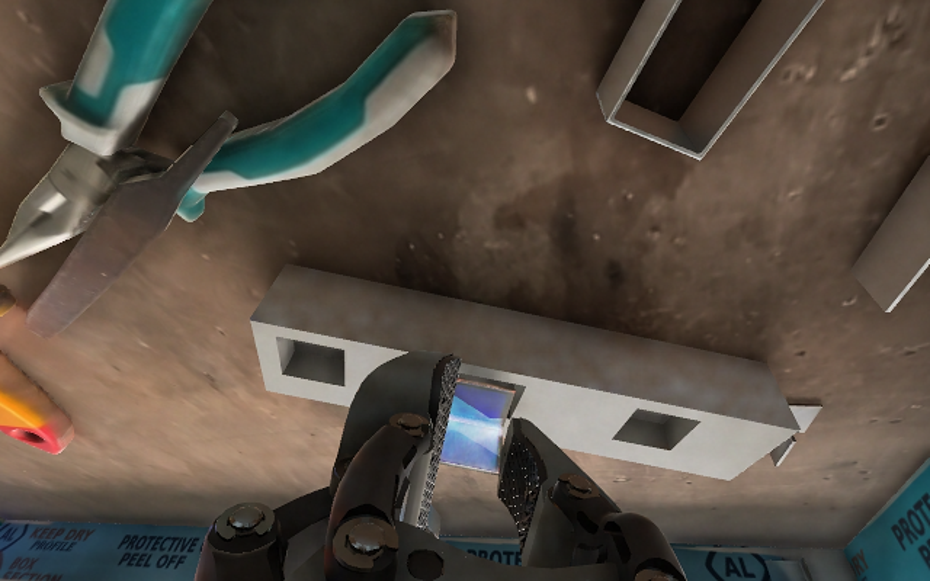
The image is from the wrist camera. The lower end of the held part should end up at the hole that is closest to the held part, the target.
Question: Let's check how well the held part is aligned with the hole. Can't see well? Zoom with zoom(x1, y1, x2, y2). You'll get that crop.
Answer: zoom(370, 330, 540, 500)
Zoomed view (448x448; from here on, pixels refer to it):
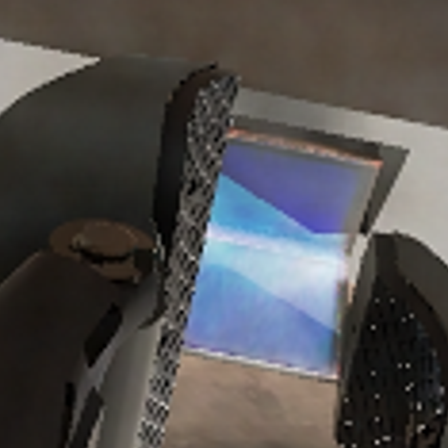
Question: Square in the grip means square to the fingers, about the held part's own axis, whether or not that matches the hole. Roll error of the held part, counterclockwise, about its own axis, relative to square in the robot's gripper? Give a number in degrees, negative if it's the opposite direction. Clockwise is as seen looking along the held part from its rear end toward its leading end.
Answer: 0
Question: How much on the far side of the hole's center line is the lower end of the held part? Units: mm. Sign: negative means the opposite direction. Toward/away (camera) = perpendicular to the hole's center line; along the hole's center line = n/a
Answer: -7.6
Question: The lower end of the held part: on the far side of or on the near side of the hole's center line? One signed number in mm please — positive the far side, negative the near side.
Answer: -7.6
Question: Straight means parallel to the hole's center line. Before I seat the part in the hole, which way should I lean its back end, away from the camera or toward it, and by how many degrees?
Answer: Away from the camera, by 13 degrees.
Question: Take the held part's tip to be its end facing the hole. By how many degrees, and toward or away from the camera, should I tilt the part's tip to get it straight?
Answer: 13 degrees, toward the camera.
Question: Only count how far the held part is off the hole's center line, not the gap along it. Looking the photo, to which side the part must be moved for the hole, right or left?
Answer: Right
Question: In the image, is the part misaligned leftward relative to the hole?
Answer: Yes
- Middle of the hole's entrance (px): (305, 178)
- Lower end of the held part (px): (282, 195)
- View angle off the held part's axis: 43 degrees
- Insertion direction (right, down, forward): [0.11, -0.66, 0.74]
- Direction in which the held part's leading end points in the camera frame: [0.08, -0.48, 0.87]
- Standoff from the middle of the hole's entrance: 8.1 mm
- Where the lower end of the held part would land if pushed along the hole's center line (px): (287, 143)
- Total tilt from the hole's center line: 13 degrees
